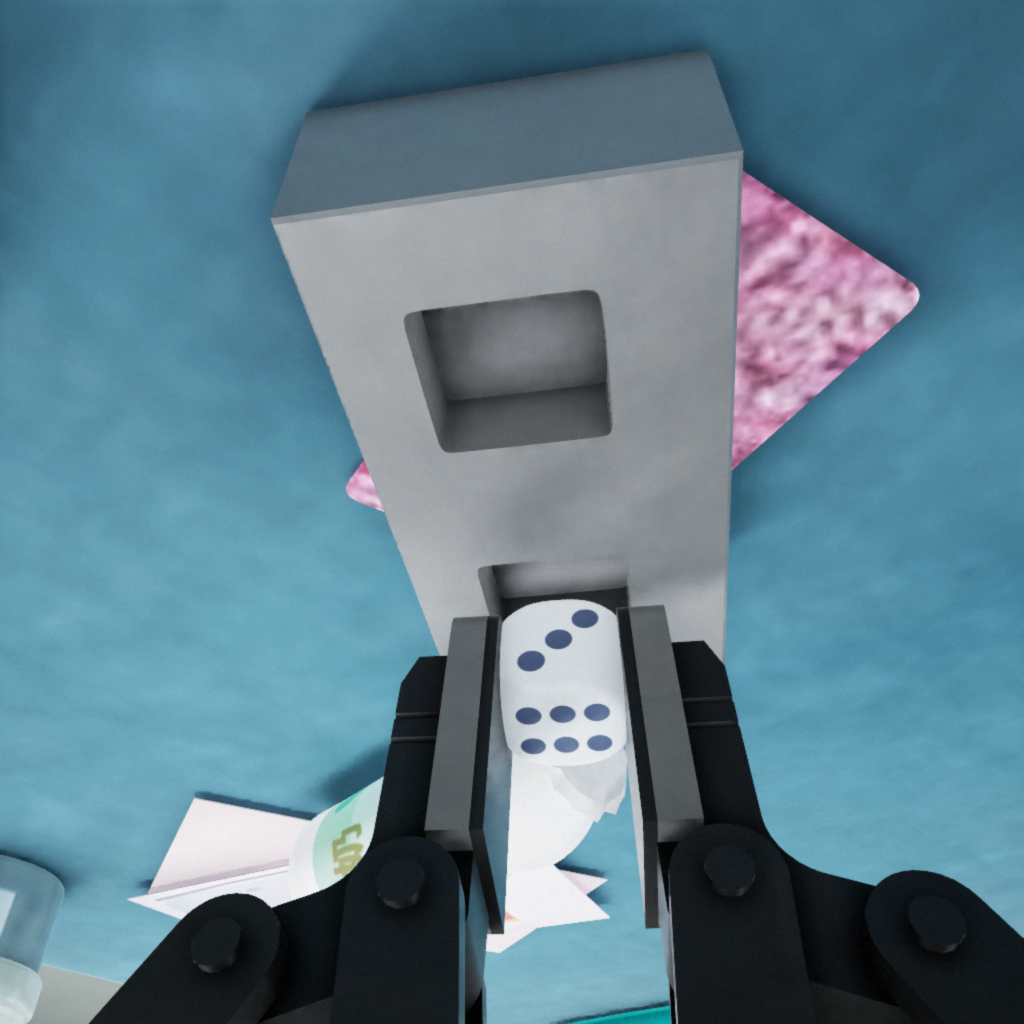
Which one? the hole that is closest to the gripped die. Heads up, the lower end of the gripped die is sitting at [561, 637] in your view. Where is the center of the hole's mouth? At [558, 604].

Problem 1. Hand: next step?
Swing the gripped die's rear end 11° away from the camera, pivoting on its leading end. Roll it 2° counterclockwise, as seen from its rear end. Move the gripped die 3.0 mm away from the camera. Then guide it straight in.
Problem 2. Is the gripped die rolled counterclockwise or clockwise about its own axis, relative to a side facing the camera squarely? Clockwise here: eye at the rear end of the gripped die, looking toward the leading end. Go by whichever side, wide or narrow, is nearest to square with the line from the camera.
counterclockwise
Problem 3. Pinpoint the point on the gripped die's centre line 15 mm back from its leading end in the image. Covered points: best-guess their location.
[565, 713]
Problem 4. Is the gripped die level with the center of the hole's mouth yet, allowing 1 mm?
no
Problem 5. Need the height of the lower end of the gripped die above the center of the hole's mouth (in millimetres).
8.7 mm
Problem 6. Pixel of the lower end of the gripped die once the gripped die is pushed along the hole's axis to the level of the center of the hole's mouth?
[559, 592]
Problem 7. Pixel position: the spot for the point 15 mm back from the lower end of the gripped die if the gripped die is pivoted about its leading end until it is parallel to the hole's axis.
[564, 725]
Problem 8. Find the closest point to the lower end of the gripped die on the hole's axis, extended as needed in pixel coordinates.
[560, 648]
